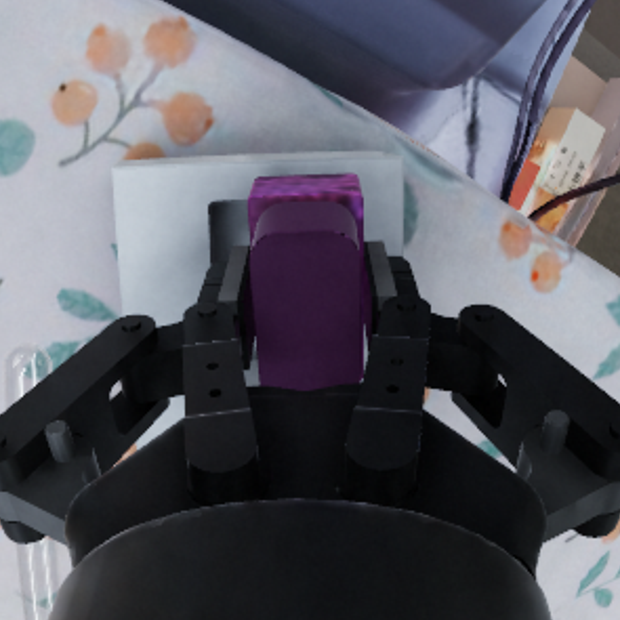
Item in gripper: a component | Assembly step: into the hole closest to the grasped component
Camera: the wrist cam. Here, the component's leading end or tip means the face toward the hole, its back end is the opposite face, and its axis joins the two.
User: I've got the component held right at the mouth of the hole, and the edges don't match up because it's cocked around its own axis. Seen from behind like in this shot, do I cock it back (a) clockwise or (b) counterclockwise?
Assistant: a
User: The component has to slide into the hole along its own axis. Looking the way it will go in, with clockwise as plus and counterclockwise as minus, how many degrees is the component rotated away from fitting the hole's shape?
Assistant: -3°
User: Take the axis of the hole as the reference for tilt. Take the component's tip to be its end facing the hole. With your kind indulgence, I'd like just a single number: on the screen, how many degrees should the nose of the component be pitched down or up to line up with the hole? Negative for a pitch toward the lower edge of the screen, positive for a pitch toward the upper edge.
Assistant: -12°
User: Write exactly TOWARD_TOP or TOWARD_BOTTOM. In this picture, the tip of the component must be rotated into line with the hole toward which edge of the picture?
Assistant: TOWARD_BOTTOM
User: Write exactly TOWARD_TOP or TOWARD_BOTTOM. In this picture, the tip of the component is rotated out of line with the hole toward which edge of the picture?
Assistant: TOWARD_TOP
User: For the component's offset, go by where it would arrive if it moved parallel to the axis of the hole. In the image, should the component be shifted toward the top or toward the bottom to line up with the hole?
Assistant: Toward the bottom
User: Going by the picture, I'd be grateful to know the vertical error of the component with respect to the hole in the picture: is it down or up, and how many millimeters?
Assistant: Up, 11.2 mm
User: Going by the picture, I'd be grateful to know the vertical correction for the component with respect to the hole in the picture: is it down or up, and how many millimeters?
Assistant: Down, 11.2 mm
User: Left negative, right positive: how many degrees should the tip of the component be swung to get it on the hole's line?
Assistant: -13°
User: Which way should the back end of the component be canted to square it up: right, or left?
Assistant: It should be canted right.
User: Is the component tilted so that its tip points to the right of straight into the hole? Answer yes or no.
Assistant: yes
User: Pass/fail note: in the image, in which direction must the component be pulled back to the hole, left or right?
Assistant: Left
